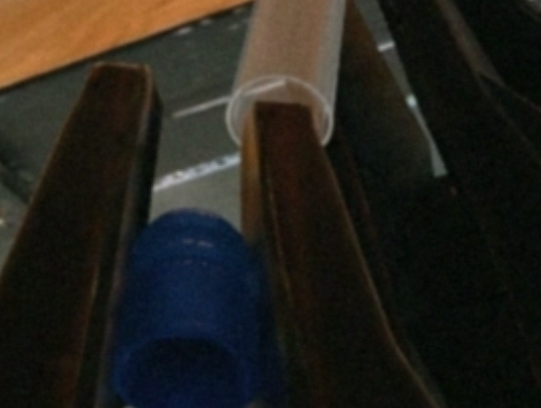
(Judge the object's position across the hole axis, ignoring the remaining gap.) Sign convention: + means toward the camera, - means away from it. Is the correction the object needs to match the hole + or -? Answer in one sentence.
The correction is -.

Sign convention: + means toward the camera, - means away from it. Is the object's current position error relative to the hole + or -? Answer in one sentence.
The error is +.

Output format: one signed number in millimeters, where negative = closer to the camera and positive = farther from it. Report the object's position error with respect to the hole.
-1.4

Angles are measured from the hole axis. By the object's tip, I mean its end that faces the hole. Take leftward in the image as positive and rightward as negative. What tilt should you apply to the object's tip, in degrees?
-8°

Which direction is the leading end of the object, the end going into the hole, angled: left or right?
left

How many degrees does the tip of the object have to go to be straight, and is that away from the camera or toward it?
4°, away from the camera

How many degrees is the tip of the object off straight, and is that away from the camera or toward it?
4°, toward the camera

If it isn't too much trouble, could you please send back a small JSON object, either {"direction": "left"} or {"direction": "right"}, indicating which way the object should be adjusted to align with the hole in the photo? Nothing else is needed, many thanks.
{"direction": "right"}
